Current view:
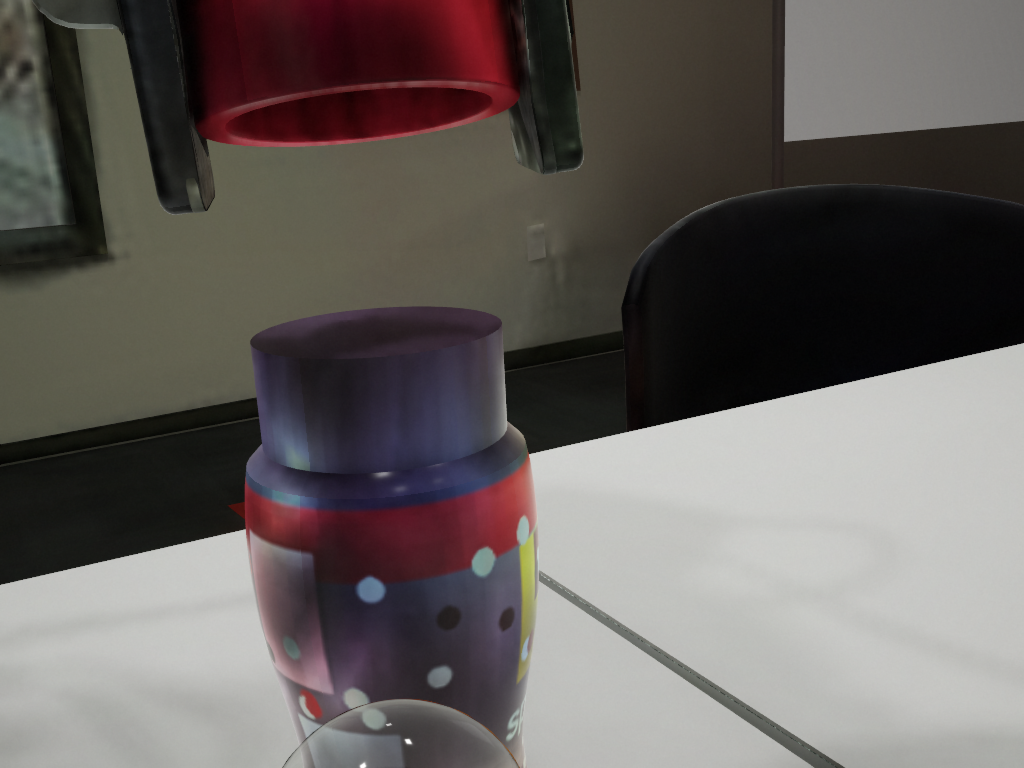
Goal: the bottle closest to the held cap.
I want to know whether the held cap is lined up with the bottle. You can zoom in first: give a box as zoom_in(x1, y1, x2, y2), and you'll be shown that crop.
zoom_in(10, 0, 570, 560)
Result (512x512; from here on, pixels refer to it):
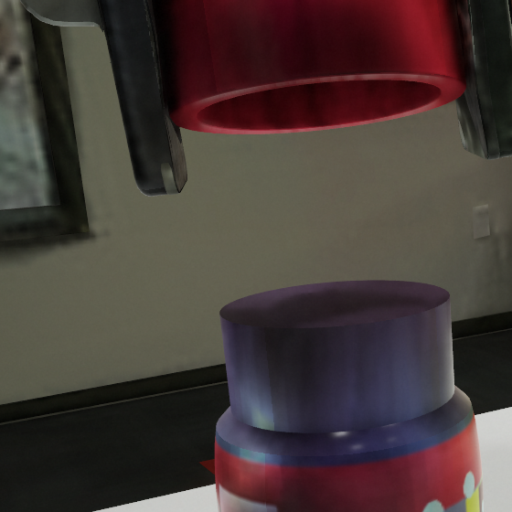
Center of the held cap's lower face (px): (321, 107)
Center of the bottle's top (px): (336, 301)
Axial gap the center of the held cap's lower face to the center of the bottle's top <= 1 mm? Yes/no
No
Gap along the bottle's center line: 35 mm
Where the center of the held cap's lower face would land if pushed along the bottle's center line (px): (337, 301)
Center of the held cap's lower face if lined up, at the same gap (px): (320, 107)
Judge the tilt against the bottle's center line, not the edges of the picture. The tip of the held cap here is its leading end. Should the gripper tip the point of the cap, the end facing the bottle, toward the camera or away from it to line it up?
Away from it
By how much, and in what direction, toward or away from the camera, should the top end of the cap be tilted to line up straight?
10.5° toward the camera
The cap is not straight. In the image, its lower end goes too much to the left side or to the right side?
right
